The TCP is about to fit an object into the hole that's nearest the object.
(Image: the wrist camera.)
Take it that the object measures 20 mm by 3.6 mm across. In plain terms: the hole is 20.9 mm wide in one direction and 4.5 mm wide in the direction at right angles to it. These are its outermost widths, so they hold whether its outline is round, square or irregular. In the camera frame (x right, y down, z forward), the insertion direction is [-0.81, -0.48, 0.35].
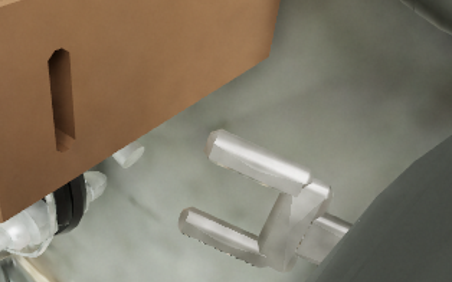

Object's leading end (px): (192, 181)
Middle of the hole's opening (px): (62, 103)
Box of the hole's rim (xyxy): [47, 48, 75, 152]
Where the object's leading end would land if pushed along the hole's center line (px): (53, 97)
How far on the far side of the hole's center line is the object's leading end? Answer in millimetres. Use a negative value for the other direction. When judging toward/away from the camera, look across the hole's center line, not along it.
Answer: -2.8
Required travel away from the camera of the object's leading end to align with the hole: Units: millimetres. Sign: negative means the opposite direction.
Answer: 2.8
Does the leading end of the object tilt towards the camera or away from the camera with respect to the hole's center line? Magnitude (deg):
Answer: Towards, 19°
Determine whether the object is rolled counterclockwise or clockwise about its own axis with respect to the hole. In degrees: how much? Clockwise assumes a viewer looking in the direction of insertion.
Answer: Clockwise, 8°
